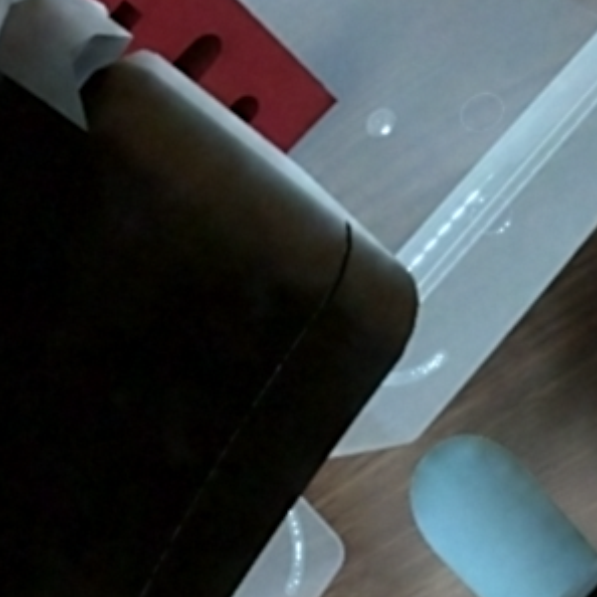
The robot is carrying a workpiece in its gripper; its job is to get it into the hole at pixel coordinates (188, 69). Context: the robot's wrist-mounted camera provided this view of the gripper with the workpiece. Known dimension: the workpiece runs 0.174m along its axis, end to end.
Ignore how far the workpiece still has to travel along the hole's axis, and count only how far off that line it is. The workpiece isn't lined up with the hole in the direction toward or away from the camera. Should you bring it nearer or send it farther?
Farther
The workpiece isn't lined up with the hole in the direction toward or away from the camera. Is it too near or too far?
Too near
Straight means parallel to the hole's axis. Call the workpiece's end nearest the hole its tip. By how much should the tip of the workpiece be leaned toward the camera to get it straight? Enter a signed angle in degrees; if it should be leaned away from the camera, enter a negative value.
5°
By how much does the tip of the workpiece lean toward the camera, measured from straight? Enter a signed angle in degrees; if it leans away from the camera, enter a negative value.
-5°
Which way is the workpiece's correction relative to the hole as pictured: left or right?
Right
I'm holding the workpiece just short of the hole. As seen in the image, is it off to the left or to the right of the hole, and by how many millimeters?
To the left, 12.8 mm
